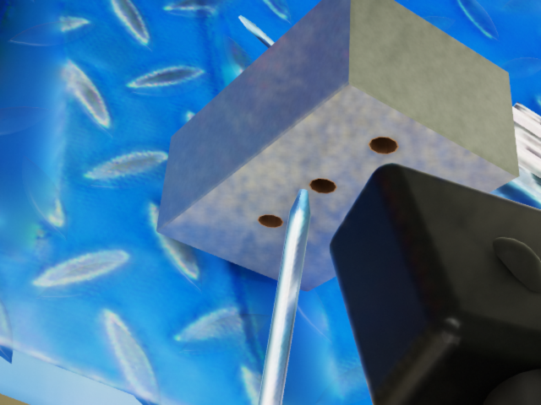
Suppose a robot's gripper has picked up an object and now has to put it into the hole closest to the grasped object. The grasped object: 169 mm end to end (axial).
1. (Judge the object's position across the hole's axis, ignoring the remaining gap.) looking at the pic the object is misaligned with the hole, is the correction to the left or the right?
to the right
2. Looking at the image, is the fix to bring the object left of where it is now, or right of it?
The fix is to bring it right.
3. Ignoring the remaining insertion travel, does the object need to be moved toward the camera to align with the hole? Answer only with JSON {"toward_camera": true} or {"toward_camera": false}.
{"toward_camera": false}
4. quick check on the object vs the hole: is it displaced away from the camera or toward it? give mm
toward the camera, 4.8 mm
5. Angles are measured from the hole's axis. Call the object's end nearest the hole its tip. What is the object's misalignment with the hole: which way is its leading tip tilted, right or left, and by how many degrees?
Right, 5 degrees
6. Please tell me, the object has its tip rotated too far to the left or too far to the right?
Too far to the right.
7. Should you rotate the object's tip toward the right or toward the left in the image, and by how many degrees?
Toward the left, 5°
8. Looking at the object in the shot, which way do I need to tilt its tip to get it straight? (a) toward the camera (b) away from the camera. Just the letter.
b
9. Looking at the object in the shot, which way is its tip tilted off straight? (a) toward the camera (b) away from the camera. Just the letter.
a
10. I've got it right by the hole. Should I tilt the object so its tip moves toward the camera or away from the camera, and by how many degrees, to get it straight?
Tip away from the camera, 16°
